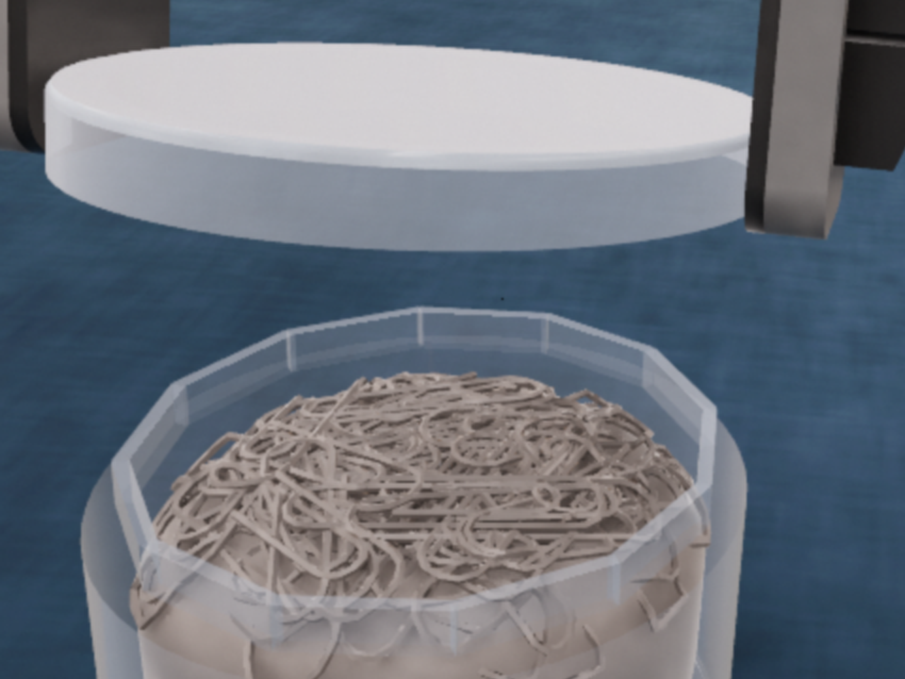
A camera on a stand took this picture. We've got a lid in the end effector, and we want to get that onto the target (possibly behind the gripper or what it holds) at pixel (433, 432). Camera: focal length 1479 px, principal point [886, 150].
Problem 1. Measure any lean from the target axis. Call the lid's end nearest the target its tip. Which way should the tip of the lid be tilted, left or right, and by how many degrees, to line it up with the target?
Right, 2.8 degrees

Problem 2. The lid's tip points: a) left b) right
a

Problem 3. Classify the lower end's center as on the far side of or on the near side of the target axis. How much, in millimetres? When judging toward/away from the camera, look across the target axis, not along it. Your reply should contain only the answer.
2.6 mm to the far side

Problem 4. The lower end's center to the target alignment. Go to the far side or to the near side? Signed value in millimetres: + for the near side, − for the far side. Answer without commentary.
2.6

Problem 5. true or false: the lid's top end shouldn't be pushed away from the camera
true
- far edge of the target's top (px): [432, 306]
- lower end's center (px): [432, 166]
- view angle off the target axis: 59.5°
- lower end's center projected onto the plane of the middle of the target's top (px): [435, 418]
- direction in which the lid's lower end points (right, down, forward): [-0.09, 0.98, 0.17]
